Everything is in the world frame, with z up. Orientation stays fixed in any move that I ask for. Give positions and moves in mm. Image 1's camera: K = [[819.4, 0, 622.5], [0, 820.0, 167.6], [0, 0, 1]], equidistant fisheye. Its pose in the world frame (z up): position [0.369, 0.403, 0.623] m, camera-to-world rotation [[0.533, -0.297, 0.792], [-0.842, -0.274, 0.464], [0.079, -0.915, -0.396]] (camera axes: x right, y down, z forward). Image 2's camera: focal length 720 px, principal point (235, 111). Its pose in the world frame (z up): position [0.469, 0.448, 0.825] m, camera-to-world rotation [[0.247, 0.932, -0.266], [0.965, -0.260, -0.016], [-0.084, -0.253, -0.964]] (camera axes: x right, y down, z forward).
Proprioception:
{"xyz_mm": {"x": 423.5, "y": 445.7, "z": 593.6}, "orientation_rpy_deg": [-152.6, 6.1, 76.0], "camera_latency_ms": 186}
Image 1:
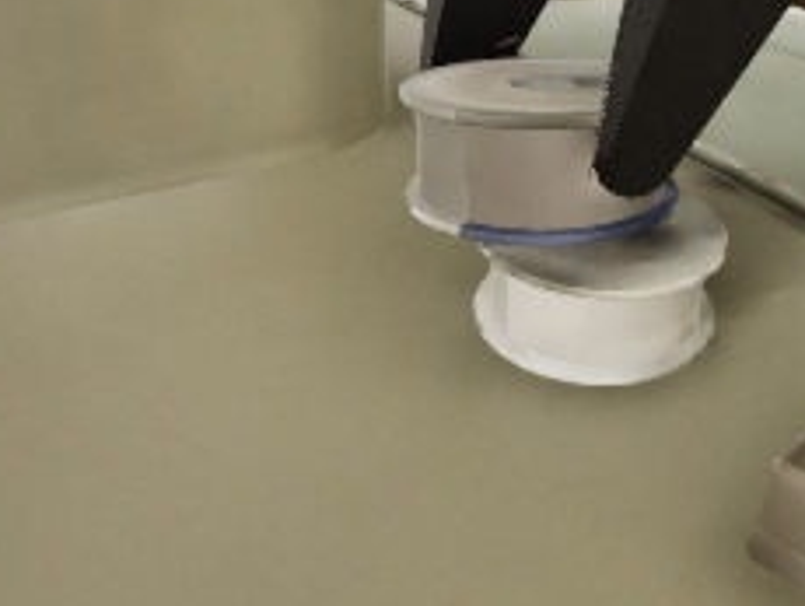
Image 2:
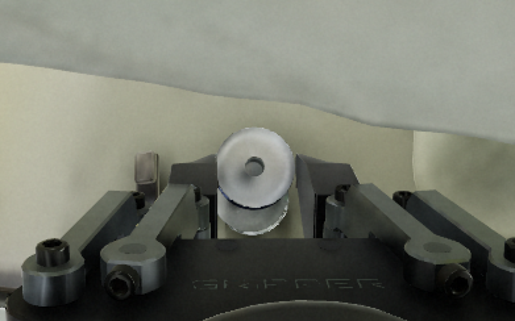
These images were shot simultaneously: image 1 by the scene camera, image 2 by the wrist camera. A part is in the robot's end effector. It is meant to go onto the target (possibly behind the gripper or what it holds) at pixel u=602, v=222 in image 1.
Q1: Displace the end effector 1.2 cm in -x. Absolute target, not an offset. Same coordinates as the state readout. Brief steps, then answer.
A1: Now at {"x": 423.5, "y": 445.7, "z": 593.6}
Move by {"x": -12.0, "y": 0.0, "z": 0.0}
x: 423.5 - 12.0 = 411.5
y: 445.7 + 0.0 = 445.7
z: 593.6 + 0.0 = 593.6
=> {"x": 411.5, "y": 445.7, "z": 593.6}
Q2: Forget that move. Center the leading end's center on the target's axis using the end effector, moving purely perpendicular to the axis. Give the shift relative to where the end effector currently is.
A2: {"x": 6.2, "y": -3.0, "z": 0.0}
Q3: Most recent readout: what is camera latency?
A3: 186 ms
